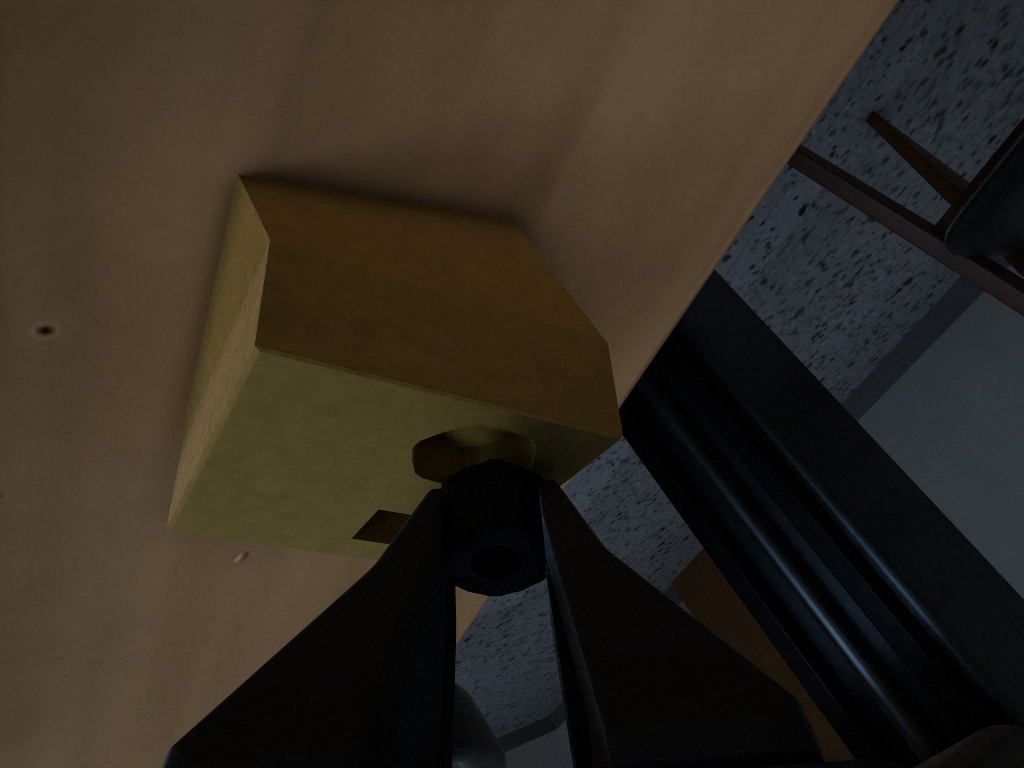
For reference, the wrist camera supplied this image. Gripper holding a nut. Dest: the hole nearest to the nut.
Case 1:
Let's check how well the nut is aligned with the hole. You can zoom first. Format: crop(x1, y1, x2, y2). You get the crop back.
crop(370, 350, 670, 650)
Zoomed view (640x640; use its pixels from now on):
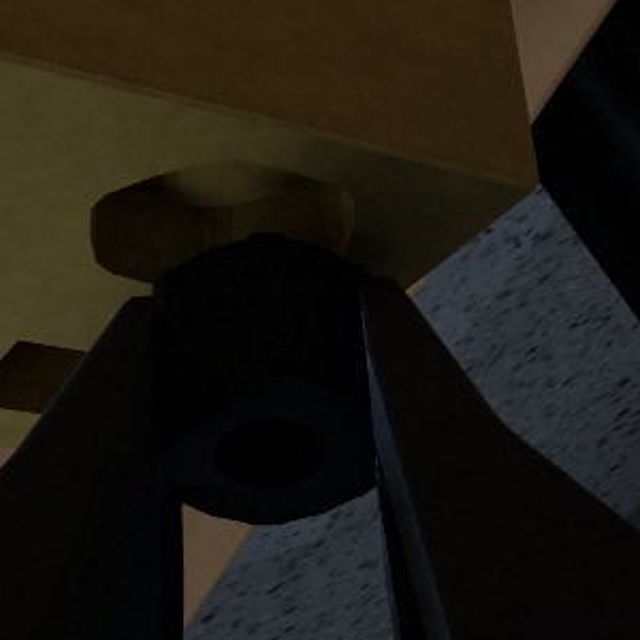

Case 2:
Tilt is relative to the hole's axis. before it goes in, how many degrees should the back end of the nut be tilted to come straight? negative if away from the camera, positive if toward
-16°

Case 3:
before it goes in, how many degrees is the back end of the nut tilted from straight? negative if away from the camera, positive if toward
+16°

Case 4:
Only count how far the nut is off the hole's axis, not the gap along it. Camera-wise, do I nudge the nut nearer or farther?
nearer

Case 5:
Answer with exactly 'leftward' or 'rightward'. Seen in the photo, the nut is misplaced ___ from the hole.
rightward

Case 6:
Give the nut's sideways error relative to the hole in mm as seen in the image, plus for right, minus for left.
+3.3 mm

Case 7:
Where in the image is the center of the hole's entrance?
(222, 232)

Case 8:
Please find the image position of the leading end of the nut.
(263, 309)

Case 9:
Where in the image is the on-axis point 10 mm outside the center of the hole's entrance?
(226, 336)

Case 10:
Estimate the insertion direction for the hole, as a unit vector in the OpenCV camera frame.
[-0.06, -0.83, 0.55]

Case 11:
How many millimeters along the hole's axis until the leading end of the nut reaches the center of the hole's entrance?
4.5 mm

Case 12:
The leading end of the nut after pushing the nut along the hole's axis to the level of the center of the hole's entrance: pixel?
(261, 263)
